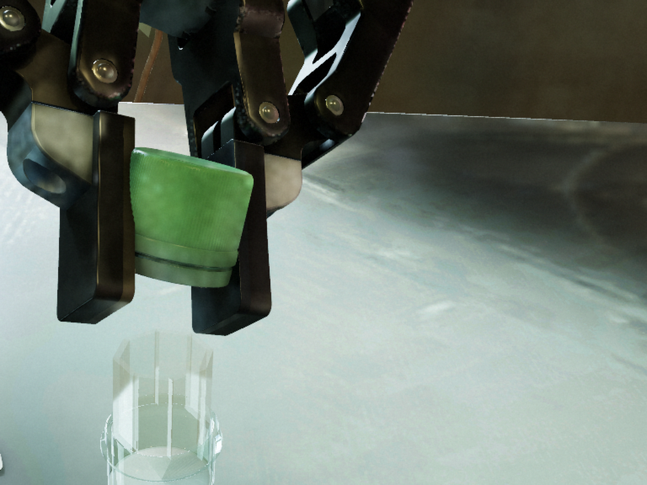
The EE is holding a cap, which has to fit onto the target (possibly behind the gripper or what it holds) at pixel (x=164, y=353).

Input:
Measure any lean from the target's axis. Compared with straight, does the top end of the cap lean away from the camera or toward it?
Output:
away
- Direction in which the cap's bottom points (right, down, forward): [-0.24, 0.96, 0.11]
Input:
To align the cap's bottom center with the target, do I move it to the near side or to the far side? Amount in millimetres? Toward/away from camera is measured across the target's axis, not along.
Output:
3 mm to the near side
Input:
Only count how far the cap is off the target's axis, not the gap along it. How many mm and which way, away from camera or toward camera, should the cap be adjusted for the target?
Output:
3 mm toward the camera.
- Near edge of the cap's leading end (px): [172, 283]
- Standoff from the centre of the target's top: 18 mm
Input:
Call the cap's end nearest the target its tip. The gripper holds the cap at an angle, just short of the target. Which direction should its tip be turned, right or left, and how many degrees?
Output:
Right, 12 degrees
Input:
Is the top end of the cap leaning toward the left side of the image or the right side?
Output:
Right side
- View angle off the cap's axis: 80°
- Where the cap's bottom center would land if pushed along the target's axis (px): [166, 345]
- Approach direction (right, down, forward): [-0.09, 0.91, 0.42]
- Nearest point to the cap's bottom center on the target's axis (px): [165, 277]
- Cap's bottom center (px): [168, 270]
